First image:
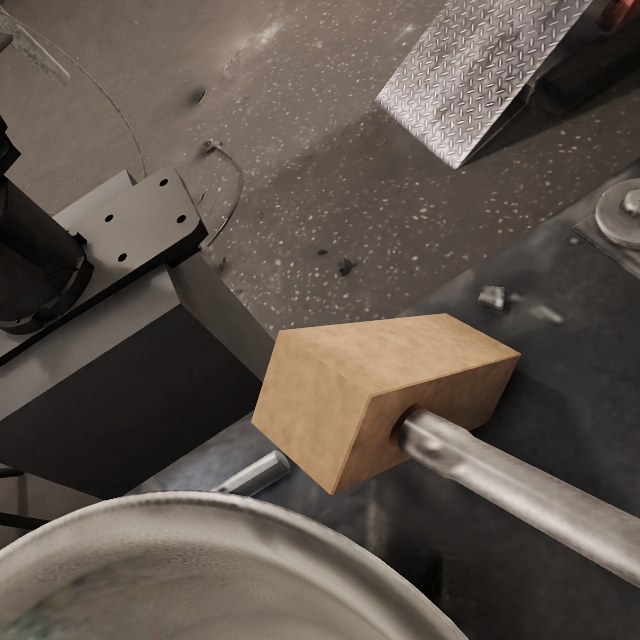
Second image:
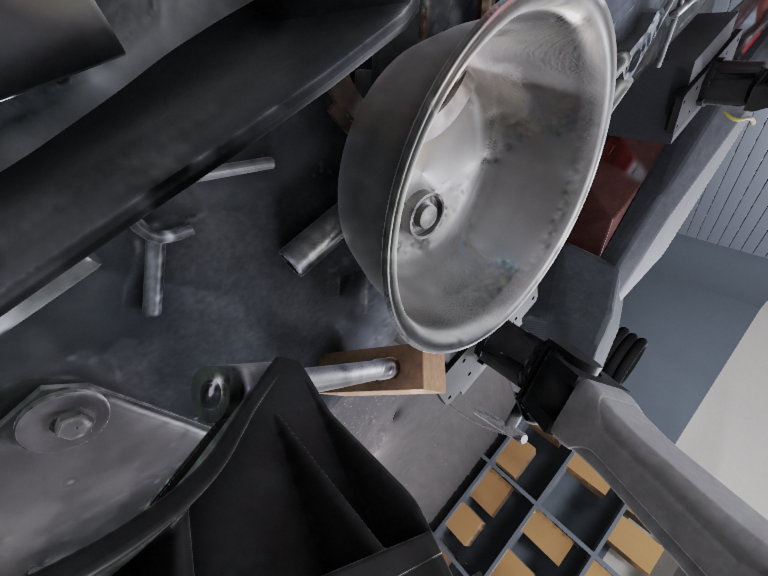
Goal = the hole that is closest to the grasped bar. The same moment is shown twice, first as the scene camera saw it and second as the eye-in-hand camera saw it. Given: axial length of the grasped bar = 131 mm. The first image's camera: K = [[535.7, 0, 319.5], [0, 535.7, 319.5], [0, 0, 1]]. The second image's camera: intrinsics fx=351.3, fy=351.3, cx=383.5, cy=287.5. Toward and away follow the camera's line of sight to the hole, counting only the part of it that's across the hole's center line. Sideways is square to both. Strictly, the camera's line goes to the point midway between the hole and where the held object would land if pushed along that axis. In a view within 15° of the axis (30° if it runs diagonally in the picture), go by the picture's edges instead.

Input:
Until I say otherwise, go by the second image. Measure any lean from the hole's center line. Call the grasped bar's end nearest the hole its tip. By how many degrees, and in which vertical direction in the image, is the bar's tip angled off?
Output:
9° up
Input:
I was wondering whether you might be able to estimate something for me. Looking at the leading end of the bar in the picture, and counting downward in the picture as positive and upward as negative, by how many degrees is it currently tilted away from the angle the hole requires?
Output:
-9°
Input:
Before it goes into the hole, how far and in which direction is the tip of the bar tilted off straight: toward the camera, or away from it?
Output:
10° away from the camera
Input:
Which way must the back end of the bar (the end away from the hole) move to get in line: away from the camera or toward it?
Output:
Away from the camera
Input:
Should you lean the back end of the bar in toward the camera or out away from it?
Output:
away
